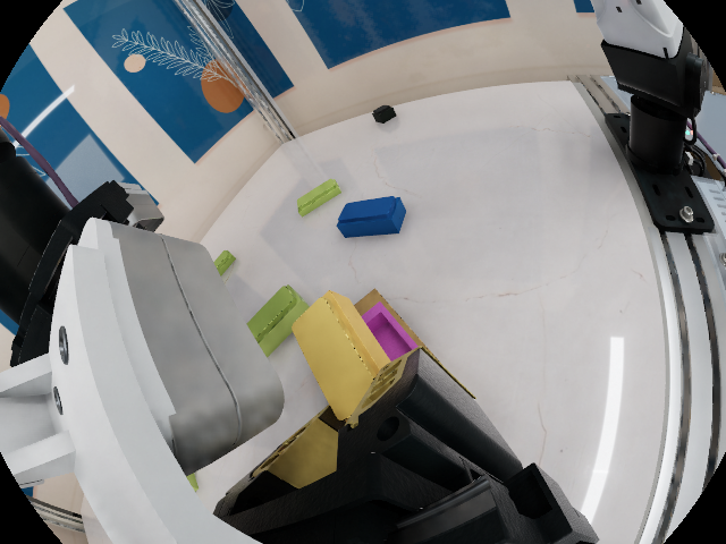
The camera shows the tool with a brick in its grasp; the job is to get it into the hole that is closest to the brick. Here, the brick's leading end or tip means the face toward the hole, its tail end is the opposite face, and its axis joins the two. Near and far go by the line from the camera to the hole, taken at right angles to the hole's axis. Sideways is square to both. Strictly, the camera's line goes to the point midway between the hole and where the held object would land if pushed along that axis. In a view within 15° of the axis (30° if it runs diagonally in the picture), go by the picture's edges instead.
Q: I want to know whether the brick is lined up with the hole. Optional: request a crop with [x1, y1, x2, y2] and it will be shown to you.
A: [220, 290, 470, 540]
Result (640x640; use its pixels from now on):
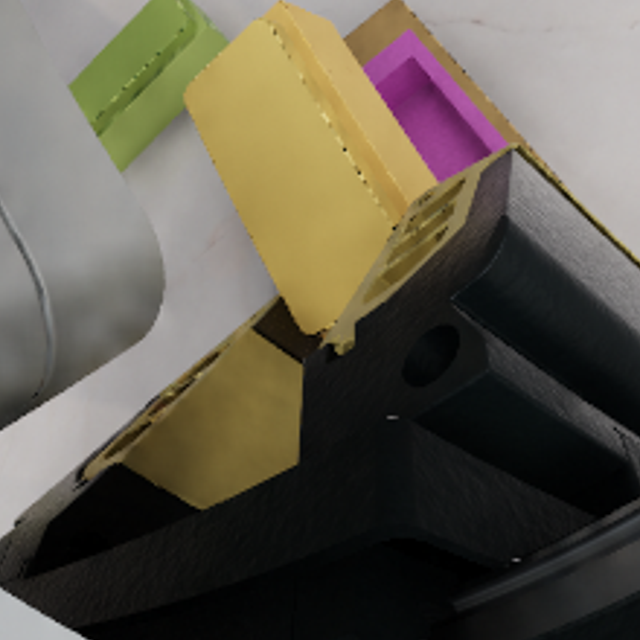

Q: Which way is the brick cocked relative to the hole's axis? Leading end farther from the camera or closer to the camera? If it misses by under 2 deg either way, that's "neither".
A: farther

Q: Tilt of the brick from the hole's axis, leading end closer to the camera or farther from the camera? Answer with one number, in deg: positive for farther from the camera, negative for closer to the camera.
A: 8.4
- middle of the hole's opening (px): [424, 183]
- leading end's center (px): [349, 177]
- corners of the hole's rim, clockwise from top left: [312, 135], [412, 55], [564, 238], [438, 335]
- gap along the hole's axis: 26 mm
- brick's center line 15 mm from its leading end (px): [308, 173]
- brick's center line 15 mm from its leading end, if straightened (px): [313, 150]
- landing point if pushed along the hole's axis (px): [400, 214]

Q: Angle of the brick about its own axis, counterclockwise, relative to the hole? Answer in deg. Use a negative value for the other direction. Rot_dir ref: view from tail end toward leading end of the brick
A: -4.7

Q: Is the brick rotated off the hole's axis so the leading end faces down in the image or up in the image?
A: up

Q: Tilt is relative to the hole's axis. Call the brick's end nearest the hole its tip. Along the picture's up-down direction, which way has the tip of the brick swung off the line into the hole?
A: Upward
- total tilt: 17.4 deg
